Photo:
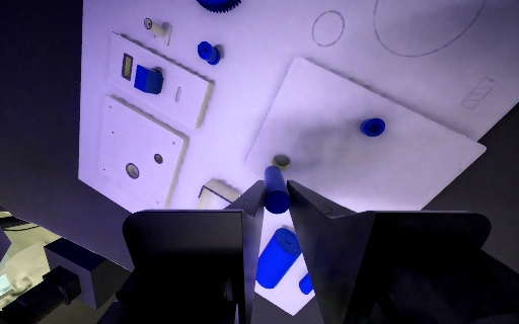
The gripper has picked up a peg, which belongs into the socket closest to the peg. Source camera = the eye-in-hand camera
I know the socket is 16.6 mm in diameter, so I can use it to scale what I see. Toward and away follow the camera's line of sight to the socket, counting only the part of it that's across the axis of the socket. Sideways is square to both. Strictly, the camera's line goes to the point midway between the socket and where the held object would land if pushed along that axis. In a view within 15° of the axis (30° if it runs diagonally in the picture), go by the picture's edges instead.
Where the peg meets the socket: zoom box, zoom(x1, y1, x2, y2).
zoom(200, 130, 310, 240)
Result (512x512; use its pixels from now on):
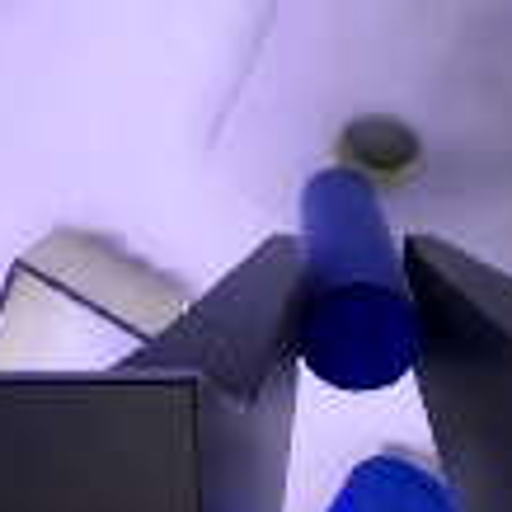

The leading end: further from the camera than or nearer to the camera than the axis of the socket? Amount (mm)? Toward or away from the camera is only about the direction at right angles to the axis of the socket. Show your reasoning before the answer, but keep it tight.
Leading end at (338, 205), socket at (376, 152)
Gap along the axis ≈ 8.8 mm
Pushed straight in, it lands at (345, 190)
Its miss has a component of 46.7 px further from the camera
Scale that way ≈ 4.65 px/mm
Offset = 46.7 / 4.65 = 10.0 mm
So: 10.0 mm further

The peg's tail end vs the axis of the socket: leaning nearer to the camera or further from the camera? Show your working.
Leading end at (338, 205)
30 mm back along its center line: (349, 273)
If it were straight, that would be at (307, 270)
The difference has a component of 13.5 px nearer to the camera
At about 5.77 px/mm, that's 13.5 / 5.77 = 2.3 mm
Its tail end leans asin(2.3 / 30) = 4° that way, so its leading end points further from the camera
So: nearer

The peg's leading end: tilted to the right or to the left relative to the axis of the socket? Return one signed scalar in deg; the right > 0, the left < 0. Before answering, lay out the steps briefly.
Leading end at (338, 205)
30 mm back along its center line: (349, 273)
If it were straight, that would be at (307, 270)
The difference has a component of 39.2 px to the right
At about 6.5 px/mm, that's 39.2 / 6.5 = 6.0 mm
Its tail end leans asin(6.0 / 30) = 12° that way, so its leading end points to the left
So: -12
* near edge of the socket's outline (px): (393, 115)
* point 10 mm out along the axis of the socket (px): (370, 167)
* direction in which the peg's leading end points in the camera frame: [0.03, -0.28, 0.96]
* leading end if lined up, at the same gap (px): (371, 165)
